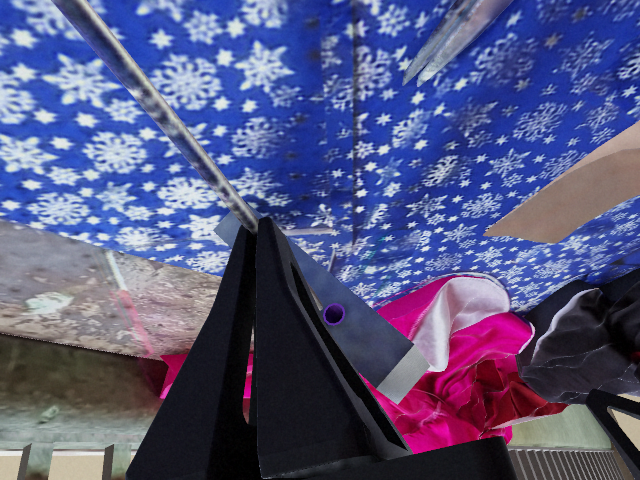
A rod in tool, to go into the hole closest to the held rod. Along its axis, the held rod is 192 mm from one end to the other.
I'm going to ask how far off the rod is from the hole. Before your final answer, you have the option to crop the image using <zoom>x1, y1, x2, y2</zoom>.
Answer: <zoom>280, 250, 380, 350</zoom>
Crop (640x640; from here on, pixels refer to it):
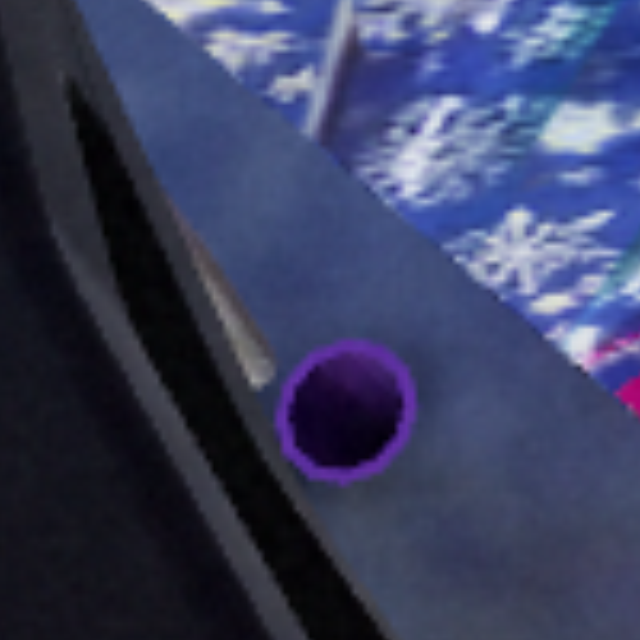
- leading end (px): [261, 371]
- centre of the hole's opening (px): [345, 410]
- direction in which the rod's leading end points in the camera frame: [0.31, 0.49, 0.81]
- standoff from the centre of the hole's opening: 8.3 mm
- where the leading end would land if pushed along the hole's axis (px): [305, 412]
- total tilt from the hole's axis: 4 deg
